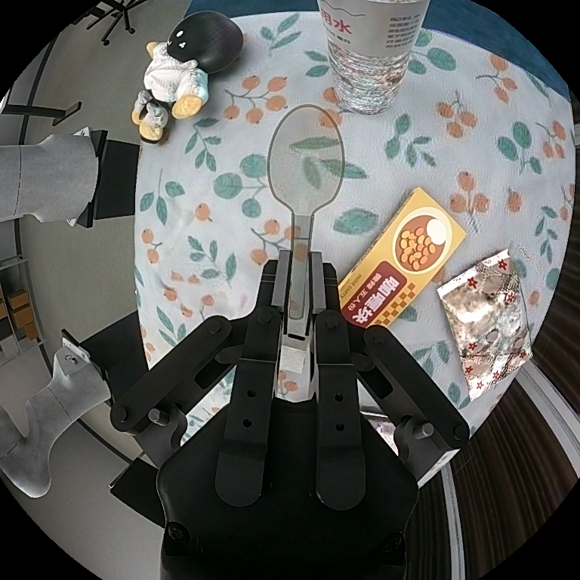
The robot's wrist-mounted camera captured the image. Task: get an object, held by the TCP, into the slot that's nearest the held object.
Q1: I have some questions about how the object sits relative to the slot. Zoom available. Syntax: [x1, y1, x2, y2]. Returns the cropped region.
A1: [250, 280, 350, 380]
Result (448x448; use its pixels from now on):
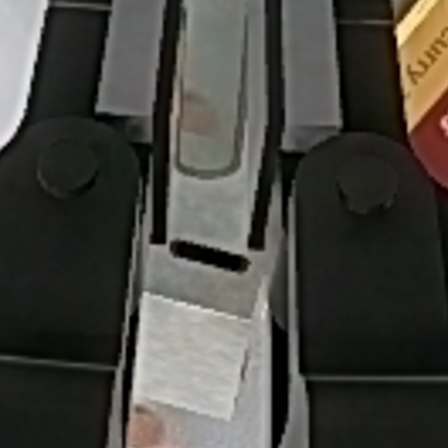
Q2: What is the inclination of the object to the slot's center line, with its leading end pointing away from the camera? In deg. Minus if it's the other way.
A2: 1
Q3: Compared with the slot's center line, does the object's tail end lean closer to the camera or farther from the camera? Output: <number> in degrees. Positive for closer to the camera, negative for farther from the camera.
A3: 1
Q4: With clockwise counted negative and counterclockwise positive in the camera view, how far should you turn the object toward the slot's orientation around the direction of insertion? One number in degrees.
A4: -13°
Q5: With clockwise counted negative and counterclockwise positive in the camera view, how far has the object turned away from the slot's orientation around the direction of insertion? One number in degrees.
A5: +13°
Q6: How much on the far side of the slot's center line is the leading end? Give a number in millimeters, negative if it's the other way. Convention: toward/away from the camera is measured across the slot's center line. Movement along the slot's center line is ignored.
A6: 1.8
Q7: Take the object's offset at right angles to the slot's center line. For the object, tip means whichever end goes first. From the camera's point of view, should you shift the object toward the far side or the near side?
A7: The near side
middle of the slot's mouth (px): (209, 256)
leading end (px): (204, 176)
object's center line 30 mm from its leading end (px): (213, 60)
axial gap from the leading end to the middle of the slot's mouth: 22.3 mm
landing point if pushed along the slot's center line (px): (198, 245)
